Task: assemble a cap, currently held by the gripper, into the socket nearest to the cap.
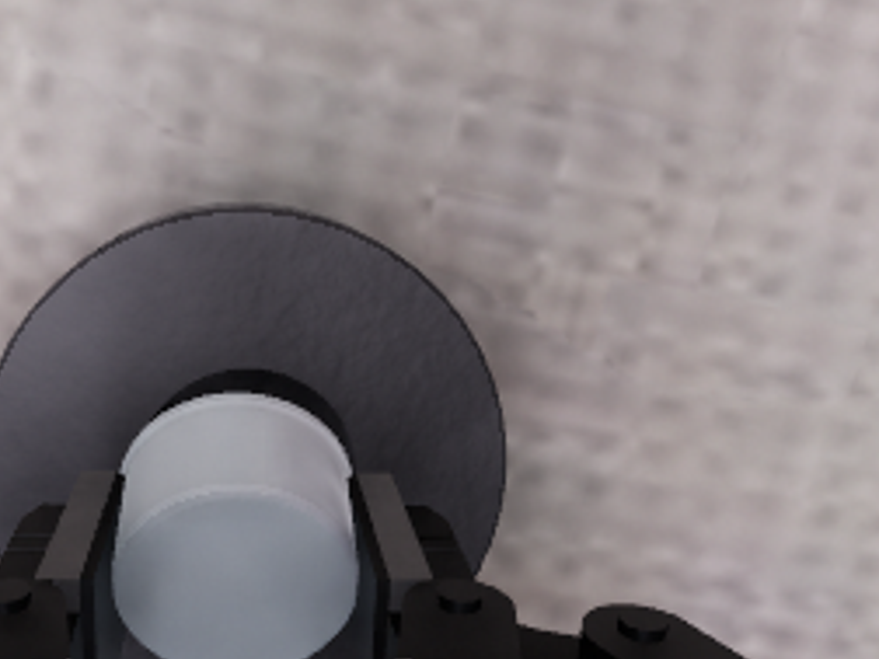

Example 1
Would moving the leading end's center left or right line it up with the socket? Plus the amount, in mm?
1.7 mm right
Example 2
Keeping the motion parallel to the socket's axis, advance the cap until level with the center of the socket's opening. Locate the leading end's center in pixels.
(235, 464)
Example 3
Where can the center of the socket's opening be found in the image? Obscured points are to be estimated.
(246, 476)
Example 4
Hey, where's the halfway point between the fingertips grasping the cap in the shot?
(236, 551)
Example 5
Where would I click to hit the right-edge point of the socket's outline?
(356, 470)
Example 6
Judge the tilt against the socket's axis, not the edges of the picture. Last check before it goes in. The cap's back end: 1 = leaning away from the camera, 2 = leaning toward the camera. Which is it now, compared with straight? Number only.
1
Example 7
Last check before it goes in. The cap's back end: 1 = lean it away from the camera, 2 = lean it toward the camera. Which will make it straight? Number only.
2
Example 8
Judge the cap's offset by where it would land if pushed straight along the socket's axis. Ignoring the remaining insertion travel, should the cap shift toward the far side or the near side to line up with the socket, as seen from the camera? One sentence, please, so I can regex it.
It should shift toward the far side.
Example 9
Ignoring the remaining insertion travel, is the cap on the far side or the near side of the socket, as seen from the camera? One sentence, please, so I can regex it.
It is on the near side.
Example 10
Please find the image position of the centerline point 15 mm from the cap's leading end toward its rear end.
(236, 558)
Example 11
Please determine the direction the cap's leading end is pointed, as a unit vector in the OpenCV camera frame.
[-0.05, -0.53, 0.85]
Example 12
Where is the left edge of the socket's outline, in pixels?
(136, 482)
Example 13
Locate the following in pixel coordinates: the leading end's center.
(236, 492)
